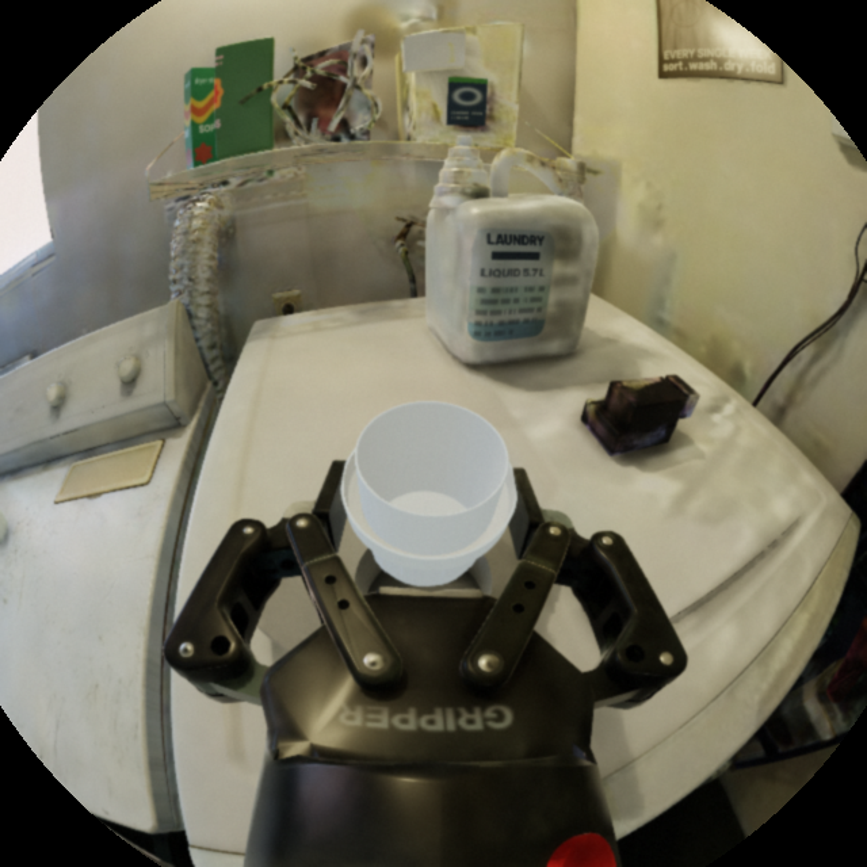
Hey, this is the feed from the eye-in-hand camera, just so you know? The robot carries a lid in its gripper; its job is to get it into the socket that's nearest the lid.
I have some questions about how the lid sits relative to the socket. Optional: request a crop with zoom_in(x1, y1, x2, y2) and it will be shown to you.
zoom_in(250, 340, 590, 680)
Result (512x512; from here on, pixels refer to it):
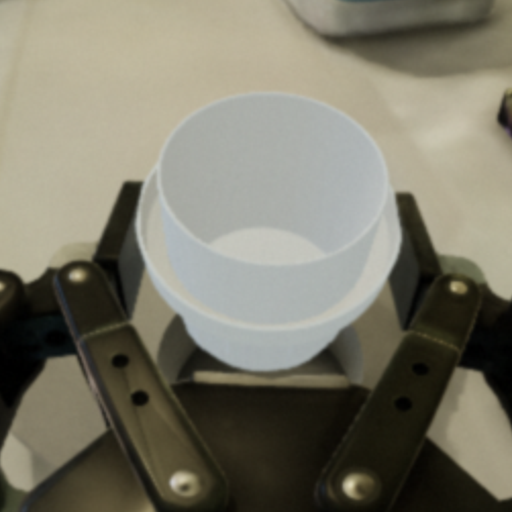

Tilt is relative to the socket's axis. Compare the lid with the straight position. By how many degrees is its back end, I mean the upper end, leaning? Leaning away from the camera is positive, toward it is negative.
-4.9°

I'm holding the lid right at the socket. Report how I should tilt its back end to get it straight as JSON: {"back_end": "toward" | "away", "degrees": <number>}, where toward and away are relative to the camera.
{"back_end": "away", "degrees": 4.9}
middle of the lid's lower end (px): (262, 294)
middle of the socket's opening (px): (259, 359)
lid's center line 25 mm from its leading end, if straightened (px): (261, 249)

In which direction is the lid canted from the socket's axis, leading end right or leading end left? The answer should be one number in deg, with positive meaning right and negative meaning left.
-3.4

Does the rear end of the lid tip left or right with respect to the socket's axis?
right
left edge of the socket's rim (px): (156, 361)

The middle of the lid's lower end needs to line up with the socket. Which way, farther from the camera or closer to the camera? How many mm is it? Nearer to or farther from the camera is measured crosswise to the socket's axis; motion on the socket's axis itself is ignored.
22.9 mm closer

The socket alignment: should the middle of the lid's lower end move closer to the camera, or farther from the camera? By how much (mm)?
22.9 mm closer

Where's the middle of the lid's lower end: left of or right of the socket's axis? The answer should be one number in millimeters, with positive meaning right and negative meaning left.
2.0
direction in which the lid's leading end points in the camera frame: [-0.06, 0.71, 0.70]
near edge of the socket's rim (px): (264, 457)
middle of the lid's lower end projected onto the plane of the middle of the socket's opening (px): (262, 301)
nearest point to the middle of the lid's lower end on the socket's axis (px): (259, 352)
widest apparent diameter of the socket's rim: 207 px
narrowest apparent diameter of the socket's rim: 180 px
